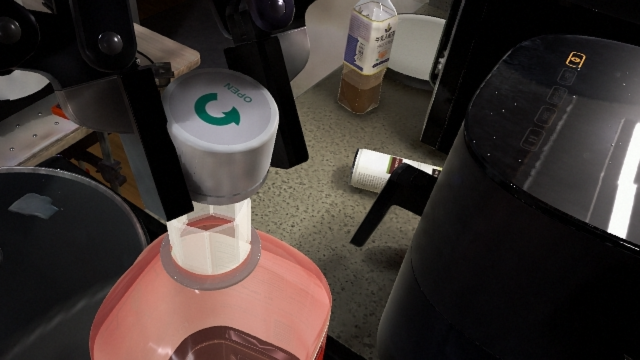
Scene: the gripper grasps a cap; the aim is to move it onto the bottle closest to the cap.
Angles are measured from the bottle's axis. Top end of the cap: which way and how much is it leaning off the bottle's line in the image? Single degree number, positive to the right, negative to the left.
5°
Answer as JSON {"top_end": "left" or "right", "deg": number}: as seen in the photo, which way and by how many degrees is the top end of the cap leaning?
{"top_end": "right", "deg": 5}
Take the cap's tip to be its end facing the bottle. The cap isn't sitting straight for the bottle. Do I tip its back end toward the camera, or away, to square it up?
Away
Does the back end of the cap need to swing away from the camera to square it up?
Yes
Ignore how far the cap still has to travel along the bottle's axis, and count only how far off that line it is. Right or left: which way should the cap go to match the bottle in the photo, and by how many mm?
Left, 3 mm
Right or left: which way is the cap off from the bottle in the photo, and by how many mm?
Right, 3 mm
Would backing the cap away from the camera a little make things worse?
Yes
